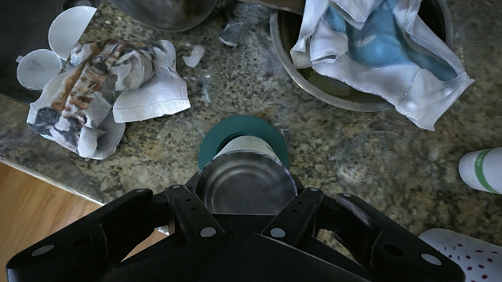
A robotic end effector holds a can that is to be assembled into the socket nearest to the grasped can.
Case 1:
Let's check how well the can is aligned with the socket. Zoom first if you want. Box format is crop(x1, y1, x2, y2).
crop(160, 80, 310, 230)
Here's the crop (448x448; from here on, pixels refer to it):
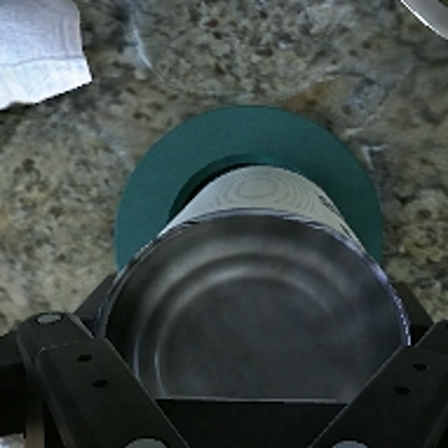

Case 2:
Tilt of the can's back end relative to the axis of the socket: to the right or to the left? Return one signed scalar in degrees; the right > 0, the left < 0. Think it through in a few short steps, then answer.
Leading end at (262, 247)
50 mm back along its center line: (259, 283)
If it were straight, that would be at (260, 246)
The difference has a component of 1.5 px to the left
At about 2.88 px/mm, that's 1.5 / 2.88 = 0.5 mm
Its back end leans asin(0.5 / 50) = 1° that way, so its leading end points to the right
So: -1

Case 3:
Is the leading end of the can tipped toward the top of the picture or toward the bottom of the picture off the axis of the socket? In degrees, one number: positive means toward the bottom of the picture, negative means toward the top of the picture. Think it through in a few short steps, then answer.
Leading end at (262, 247)
50 mm back along its center line: (259, 283)
If it were straight, that would be at (260, 246)
The difference has a component of 37.8 px toward the bottom of the picture
At about 2.9 px/mm, that's 37.8 / 2.9 = 13.0 mm
Its back end leans asin(13.0 / 50) = 15° that way, so its leading end points toward the top of the picture
So: -15

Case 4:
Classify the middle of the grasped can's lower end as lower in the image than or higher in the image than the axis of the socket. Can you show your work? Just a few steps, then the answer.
Leading end at (262, 247), socket at (249, 234)
Gap along the axis ≈ 10.7 mm
Pushed straight in, it lands at (262, 248)
Its miss has a component of 13.5 px toward the bottom of the picture
Scale that way ≈ 2.16 px/mm
Offset = 13.5 / 2.16 = 6.2 mm
So: lower

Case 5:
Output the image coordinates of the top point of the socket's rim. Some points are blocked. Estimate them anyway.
(249, 153)

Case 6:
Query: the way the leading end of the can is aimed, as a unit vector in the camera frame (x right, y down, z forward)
[0.00, -0.12, 0.99]

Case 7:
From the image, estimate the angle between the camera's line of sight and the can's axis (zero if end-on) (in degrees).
14°
